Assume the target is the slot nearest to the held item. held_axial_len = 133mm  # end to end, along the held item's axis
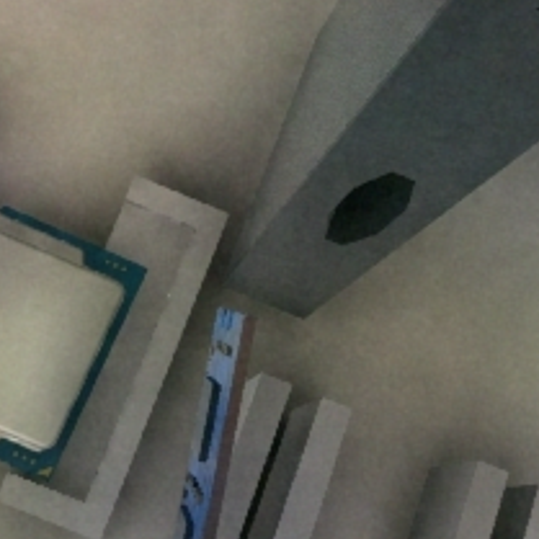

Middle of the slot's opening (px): (365, 212)
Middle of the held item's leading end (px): (235, 311)
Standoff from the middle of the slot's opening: 1.95 cm
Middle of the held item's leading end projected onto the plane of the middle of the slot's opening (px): (292, 161)
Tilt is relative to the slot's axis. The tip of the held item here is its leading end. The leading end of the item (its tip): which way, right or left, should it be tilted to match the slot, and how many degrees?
Right, 10°
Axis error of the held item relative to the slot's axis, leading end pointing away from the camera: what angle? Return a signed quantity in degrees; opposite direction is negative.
-13
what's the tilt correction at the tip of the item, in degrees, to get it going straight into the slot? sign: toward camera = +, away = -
-13°
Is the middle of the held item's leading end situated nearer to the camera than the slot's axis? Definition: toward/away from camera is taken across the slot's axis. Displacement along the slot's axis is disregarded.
Yes
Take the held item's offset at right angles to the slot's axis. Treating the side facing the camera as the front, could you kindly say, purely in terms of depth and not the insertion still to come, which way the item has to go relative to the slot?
Toward the back
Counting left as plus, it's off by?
10.4 mm
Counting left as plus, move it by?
-10.4 mm
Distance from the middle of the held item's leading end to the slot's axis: 1.35 cm
